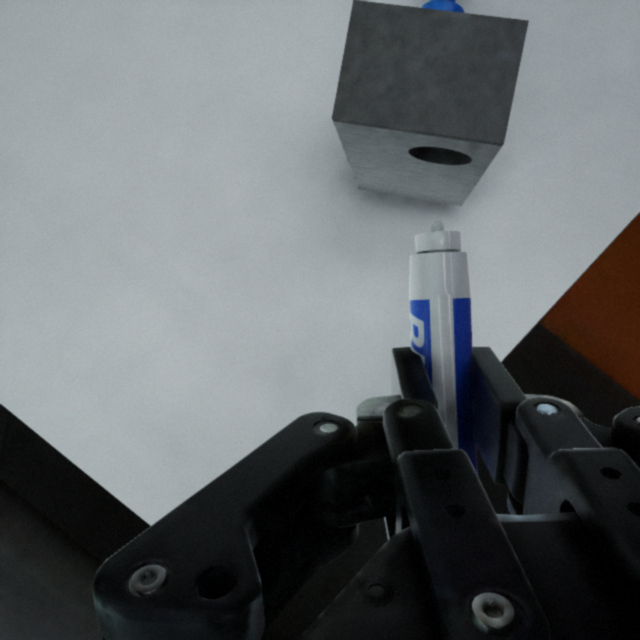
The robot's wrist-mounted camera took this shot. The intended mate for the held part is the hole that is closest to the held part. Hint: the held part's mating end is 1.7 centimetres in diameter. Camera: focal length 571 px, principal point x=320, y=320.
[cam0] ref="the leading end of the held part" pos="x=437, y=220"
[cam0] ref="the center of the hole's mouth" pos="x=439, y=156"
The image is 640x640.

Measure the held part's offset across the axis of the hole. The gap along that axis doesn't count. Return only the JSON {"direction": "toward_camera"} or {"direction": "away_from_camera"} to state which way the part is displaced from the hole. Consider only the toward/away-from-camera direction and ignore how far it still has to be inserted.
{"direction": "toward_camera"}

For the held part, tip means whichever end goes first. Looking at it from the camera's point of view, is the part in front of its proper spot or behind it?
front

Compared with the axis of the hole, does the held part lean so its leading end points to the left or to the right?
left

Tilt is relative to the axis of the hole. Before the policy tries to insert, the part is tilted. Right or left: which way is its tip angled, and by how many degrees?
Left, 13 degrees

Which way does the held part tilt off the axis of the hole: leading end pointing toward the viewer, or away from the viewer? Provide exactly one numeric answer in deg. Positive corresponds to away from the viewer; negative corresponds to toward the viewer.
0

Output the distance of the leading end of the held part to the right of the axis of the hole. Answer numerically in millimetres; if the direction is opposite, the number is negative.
2.8

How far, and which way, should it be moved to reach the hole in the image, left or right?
2.8 mm left

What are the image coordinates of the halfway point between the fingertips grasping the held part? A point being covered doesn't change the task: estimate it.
x=438, y=378

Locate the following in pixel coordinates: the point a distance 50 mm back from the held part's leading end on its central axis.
x=443, y=397

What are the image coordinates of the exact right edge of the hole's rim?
x=471, y=160

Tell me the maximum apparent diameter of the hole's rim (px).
64 px

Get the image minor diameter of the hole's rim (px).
16 px

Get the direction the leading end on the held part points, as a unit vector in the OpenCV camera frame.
[-0.04, -1.00, -0.02]

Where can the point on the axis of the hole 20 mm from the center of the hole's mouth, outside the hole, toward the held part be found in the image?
x=426, y=224

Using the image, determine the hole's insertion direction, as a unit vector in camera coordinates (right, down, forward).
[0.18, -0.98, -0.06]

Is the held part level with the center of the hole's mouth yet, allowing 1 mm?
no

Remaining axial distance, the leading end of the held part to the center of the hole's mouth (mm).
19.6 mm

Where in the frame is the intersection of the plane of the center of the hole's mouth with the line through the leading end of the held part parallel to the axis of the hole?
x=450, y=151

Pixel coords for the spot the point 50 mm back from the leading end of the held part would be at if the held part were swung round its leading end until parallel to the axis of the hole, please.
x=403, y=393
